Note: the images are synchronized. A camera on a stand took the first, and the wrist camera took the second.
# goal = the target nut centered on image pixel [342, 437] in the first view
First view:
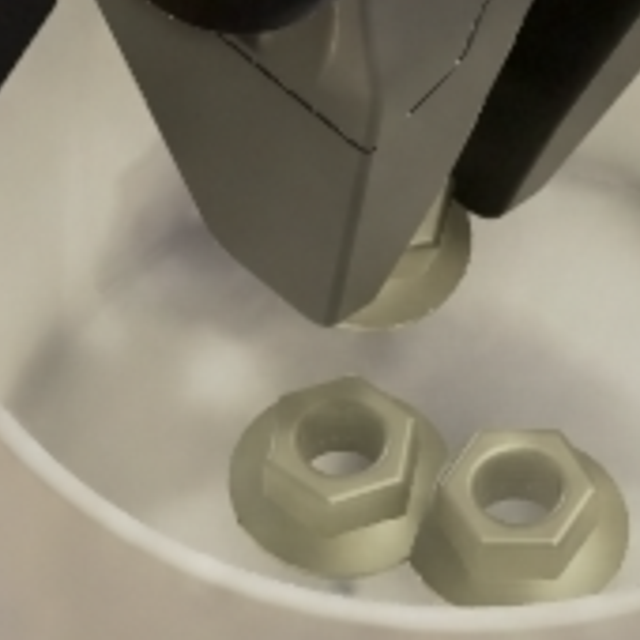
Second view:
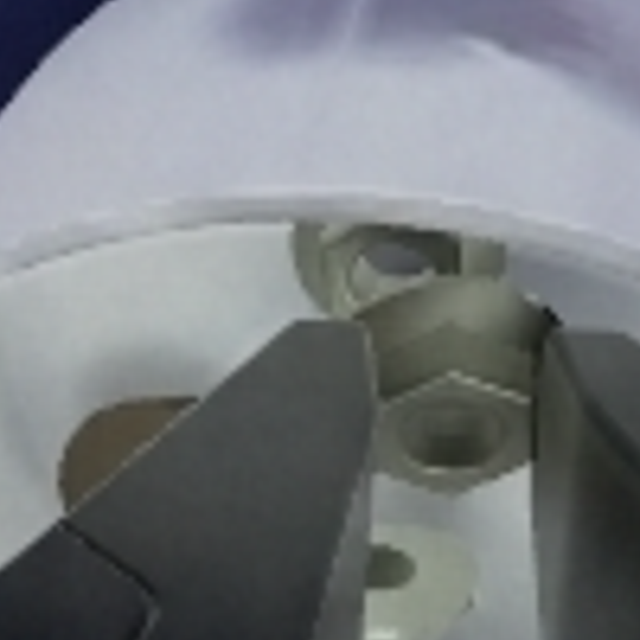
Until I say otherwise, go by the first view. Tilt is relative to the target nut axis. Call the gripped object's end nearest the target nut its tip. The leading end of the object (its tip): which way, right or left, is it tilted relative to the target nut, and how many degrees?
Left, 13°
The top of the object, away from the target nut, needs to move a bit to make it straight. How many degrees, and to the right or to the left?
13° to the left
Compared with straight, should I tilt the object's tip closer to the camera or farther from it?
Closer to the camera.
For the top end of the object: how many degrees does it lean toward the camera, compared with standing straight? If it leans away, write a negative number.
+5°
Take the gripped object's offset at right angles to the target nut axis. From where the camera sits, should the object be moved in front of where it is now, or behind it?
in front
